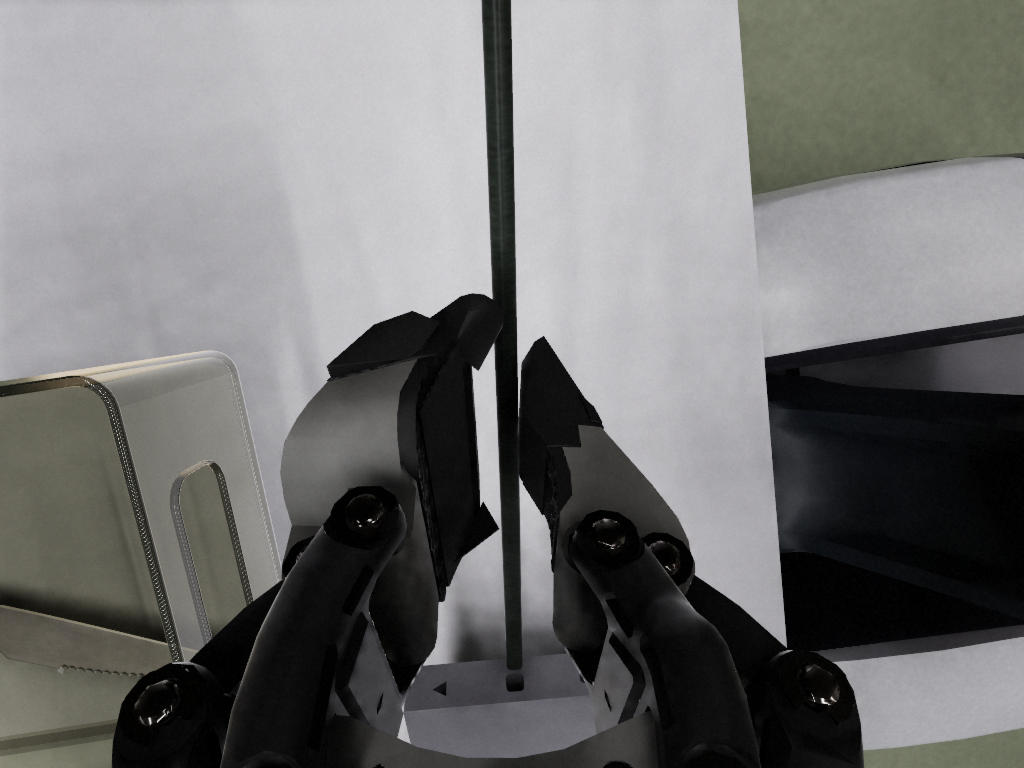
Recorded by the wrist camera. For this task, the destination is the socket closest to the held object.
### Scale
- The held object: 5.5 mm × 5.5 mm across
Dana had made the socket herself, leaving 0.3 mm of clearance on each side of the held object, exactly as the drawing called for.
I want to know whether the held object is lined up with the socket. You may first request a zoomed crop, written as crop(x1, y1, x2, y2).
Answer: crop(450, 590, 580, 720)
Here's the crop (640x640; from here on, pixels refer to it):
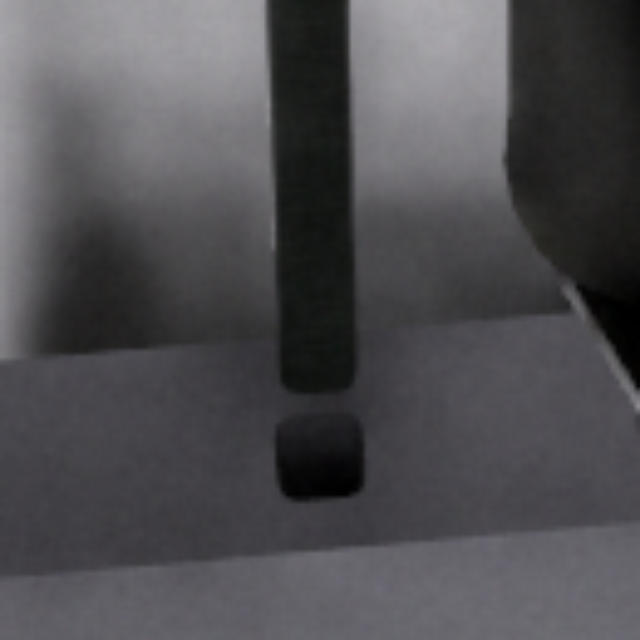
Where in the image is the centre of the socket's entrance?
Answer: (320, 455)
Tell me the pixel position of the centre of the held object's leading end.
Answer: (317, 362)
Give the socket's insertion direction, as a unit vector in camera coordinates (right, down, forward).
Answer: [0.03, 0.84, 0.54]
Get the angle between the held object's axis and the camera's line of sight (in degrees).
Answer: 27°
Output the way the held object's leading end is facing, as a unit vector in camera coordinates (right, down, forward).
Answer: [0.02, 0.79, 0.61]
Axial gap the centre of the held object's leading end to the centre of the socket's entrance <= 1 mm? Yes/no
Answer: Yes
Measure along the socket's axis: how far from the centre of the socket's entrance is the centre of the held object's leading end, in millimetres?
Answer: 1 mm
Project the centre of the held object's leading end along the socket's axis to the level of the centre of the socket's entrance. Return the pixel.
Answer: (318, 367)
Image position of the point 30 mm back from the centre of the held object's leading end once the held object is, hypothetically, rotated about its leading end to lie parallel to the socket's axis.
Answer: (306, 91)
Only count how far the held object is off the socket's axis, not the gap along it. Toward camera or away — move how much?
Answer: 6 mm toward the camera.
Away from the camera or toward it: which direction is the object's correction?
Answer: Toward the camera.
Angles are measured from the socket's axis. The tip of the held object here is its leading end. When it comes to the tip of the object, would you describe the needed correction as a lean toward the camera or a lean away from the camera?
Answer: Toward
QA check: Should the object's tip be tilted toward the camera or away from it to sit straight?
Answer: The tip should be tilted 5° toward the camera.
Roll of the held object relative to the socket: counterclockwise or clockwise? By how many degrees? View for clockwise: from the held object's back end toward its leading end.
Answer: Clockwise, 3°
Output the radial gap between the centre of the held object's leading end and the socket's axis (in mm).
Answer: 6 mm
